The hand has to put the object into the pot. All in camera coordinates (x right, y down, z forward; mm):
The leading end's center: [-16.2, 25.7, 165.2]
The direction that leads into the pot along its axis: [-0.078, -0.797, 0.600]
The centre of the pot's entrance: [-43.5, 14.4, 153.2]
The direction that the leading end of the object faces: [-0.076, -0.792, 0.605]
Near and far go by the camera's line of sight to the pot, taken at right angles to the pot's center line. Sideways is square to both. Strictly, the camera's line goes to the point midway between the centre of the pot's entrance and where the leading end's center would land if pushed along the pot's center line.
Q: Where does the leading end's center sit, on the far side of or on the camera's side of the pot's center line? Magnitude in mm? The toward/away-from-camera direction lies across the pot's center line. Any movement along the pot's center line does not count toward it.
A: Far side, 11.6 mm

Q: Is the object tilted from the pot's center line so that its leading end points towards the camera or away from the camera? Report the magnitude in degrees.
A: Away, 0.4°

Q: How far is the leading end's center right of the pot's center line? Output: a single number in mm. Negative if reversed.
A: +29.4
